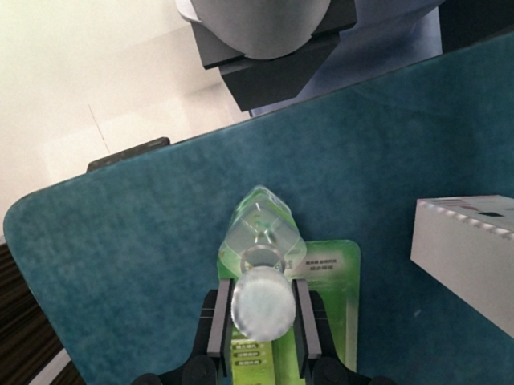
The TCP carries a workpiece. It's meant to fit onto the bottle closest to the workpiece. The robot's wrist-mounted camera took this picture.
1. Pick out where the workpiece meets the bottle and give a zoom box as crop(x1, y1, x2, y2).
crop(180, 180, 330, 330)
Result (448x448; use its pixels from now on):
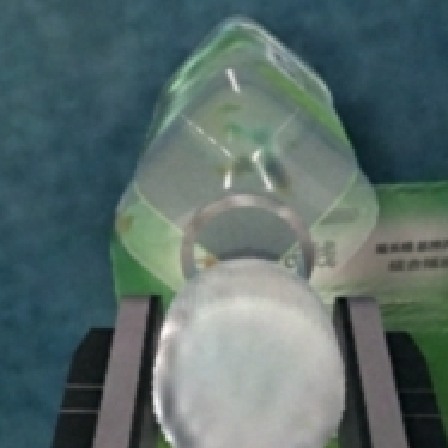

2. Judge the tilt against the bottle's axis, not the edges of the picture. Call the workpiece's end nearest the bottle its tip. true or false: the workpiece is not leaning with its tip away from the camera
false

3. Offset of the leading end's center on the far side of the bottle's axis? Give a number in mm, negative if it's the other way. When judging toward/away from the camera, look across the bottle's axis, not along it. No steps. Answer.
-3.2

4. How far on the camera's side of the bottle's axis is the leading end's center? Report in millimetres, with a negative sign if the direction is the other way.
3.2

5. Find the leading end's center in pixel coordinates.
(247, 341)

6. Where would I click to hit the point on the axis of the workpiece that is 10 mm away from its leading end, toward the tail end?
(248, 369)

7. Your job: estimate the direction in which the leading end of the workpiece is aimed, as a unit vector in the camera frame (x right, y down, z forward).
[0.01, -0.05, 1.00]

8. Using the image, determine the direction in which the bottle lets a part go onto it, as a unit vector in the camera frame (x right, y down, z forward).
[0.01, -0.20, 0.98]

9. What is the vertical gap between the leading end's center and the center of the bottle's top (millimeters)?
36.5

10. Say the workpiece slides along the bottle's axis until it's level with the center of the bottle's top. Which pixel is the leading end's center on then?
(245, 245)

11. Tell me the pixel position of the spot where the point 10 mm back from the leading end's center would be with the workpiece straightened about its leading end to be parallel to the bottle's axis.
(248, 377)
